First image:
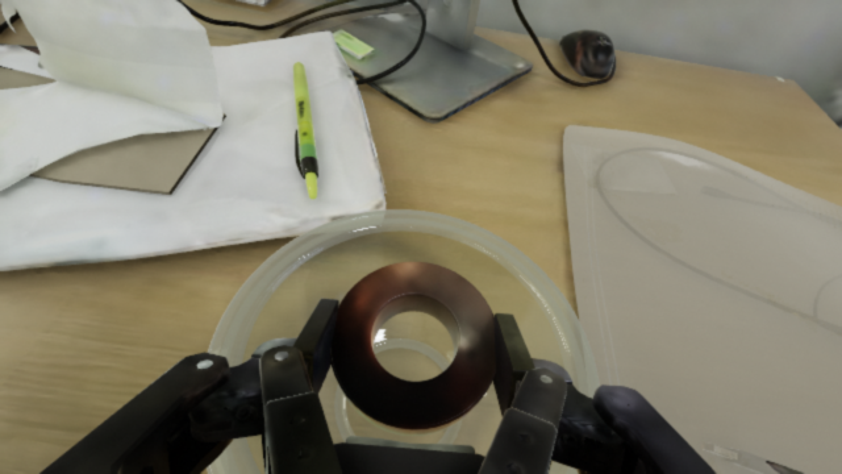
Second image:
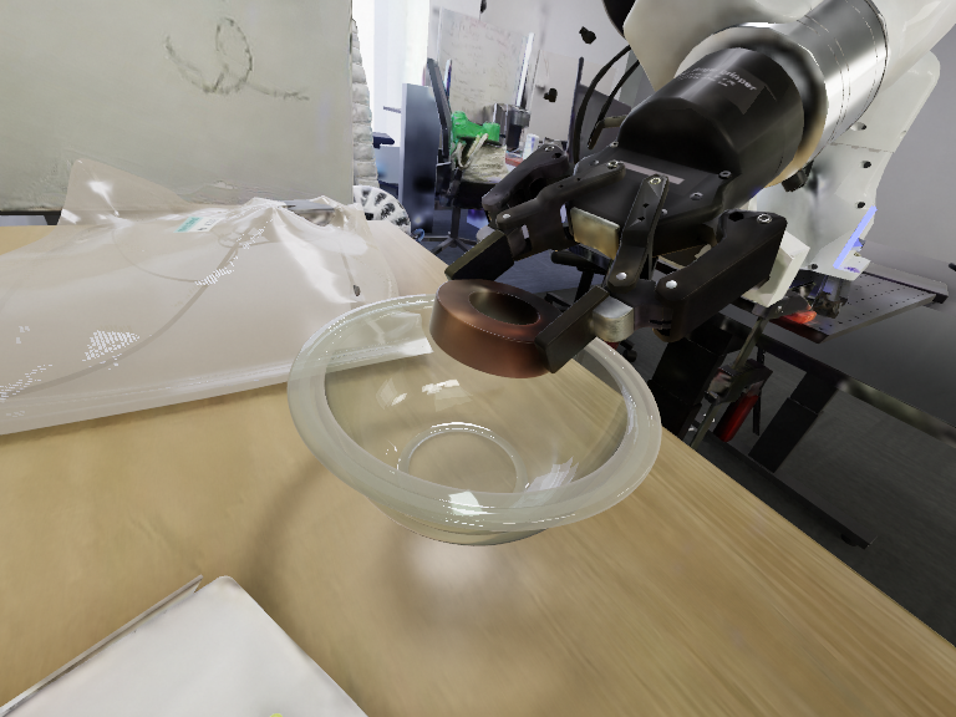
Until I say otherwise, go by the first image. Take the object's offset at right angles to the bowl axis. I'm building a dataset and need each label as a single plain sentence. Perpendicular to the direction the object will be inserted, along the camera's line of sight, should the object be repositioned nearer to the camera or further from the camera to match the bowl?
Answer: It should be repositioned further from the camera.
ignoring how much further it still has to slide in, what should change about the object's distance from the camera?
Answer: make it farther
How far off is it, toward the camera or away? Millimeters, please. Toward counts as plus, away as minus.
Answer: +6.2 mm
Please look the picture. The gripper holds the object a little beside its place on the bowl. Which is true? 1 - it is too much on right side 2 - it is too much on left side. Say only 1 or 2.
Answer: 1
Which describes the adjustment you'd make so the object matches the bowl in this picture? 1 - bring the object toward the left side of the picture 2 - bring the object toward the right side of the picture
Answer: 1
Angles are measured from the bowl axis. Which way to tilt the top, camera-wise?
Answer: Away from the camera.
